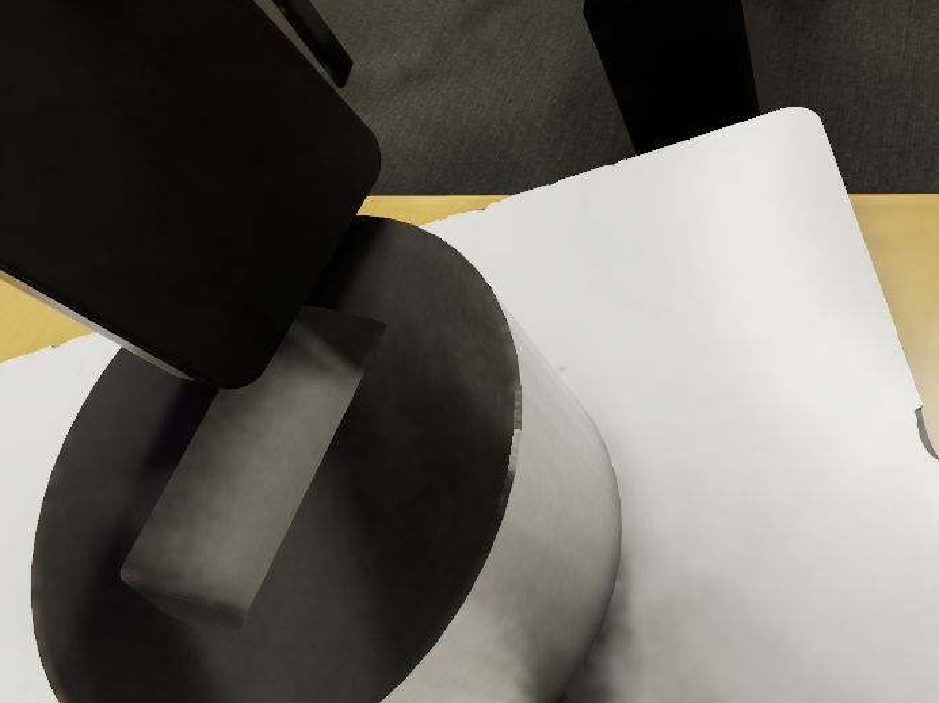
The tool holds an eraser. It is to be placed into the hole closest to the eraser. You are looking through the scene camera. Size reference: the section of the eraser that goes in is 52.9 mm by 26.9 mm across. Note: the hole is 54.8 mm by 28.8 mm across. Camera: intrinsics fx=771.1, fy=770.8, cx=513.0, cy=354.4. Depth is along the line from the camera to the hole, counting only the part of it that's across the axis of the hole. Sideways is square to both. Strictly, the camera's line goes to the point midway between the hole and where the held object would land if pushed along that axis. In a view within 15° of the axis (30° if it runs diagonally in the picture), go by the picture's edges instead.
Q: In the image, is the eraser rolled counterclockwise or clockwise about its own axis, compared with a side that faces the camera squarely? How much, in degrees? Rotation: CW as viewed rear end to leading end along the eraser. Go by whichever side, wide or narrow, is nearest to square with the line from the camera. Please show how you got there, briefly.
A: Across its leading end, its midline runs from (216, 378) to (346, 165)
Square to the camera, that would run from (201, 368) to (365, 168)
So it's rolled about 16° counterclockwise
So: counterclockwise, 16°
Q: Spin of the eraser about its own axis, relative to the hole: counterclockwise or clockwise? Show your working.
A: Across its leading end, its midline runs from (216, 378) to (346, 165)
Matched to the hole, that would run from (220, 379) to (341, 165)
So it's rolled about 3° clockwise
So: clockwise
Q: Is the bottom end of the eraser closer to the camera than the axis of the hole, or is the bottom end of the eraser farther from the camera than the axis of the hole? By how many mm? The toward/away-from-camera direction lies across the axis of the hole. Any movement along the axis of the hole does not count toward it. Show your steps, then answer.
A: Leading end at (284, 267), hole at (252, 450)
Gap along the axis ≈ 3.3 mm
Pushed straight in, it lands at (295, 276)
Its miss has a component of 72.2 px farther from the camera
Scale that way ≈ 3.92 px/mm
Offset = 72.2 / 3.92 = 18.4 mm
So: farther, 18.4 mm
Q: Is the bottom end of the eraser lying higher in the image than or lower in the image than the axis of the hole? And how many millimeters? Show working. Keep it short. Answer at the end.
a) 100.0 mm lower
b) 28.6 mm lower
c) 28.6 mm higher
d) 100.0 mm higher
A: Leading end at (284, 267), hole at (252, 450)
Gap along the axis ≈ 3.3 mm
Pushed straight in, it lands at (295, 276)
Its miss has a component of 167.0 px up in the image
Scale that way ≈ 5.83 px/mm
Offset = 167.0 / 5.83 = 28.6 mm
So: c
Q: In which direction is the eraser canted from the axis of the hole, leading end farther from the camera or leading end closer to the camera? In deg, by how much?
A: closer, 10°
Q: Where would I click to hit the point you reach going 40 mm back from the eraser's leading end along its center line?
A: (82, 110)
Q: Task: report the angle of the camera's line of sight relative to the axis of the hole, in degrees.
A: 46°
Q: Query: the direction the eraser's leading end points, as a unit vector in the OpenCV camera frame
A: [0.52, 0.49, 0.70]
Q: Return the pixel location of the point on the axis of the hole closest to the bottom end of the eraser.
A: (239, 443)
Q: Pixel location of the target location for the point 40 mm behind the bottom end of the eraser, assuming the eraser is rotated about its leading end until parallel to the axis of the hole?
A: (106, 111)
